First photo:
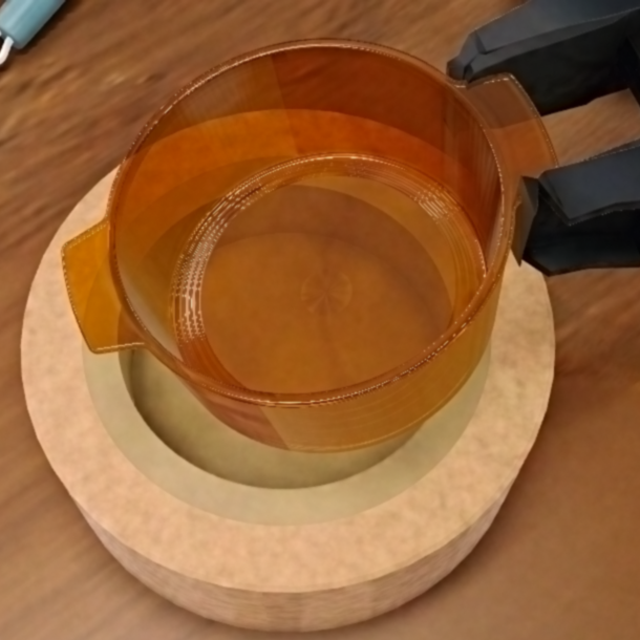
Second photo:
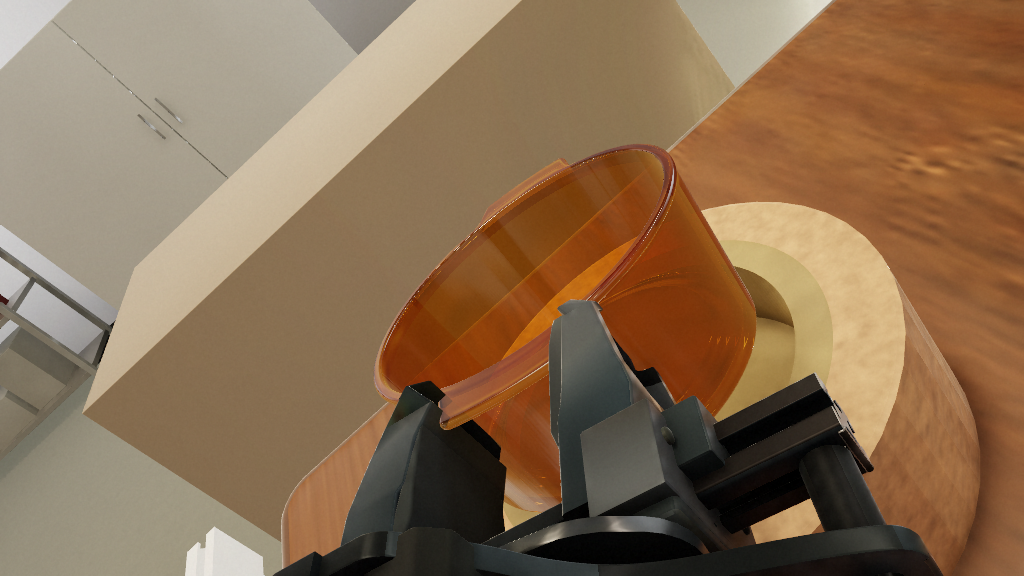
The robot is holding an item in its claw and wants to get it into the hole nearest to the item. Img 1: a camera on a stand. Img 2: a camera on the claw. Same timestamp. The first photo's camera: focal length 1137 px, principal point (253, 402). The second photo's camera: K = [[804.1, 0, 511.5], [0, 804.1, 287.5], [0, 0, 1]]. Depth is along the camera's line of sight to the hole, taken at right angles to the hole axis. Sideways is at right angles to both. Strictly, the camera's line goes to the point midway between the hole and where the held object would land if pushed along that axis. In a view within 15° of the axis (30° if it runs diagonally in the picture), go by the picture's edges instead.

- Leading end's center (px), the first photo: (327, 295)
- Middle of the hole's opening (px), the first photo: (284, 328)
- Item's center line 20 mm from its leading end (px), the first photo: (316, 256)
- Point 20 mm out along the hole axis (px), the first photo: (282, 290)
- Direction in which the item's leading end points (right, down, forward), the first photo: [0.19, 0.34, 0.92]
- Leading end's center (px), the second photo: (612, 382)
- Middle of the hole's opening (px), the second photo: (644, 383)
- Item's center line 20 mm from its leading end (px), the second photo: (565, 325)
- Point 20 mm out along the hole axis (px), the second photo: (601, 338)
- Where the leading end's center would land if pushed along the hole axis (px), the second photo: (643, 414)
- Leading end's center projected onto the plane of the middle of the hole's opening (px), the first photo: (326, 323)
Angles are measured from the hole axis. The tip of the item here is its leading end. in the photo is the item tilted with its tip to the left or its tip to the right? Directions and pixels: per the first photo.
right
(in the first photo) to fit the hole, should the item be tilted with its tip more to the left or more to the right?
left
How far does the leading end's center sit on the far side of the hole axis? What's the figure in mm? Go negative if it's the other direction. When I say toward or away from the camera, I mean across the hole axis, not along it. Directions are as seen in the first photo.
1.2
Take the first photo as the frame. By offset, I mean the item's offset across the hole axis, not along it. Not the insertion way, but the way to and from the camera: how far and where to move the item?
1.2 mm closer to the camera
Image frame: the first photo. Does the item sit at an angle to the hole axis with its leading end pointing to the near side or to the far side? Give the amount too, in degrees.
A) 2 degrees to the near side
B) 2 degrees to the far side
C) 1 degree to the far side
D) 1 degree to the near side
B
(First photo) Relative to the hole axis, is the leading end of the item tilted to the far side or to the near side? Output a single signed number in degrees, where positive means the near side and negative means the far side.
-2
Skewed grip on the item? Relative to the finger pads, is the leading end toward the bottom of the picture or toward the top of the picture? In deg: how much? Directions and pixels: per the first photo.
0 degrees
